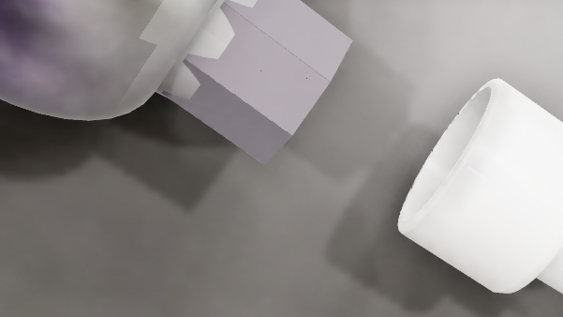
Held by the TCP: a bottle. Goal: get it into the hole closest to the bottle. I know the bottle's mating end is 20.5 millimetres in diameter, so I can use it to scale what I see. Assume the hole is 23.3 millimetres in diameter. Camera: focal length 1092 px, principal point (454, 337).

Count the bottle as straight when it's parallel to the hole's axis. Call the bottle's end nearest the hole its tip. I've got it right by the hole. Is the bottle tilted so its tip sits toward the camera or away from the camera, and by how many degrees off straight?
Tip away from the camera, 4°

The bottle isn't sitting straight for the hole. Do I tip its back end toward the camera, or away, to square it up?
Away

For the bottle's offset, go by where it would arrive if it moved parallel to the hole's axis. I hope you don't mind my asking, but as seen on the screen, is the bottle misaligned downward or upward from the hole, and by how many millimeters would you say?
Downward, 4.5 mm

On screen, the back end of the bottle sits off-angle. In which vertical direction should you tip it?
Down

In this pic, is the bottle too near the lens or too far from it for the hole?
Too near

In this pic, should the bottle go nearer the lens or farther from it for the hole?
Farther

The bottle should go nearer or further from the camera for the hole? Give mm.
Further, 6.9 mm.
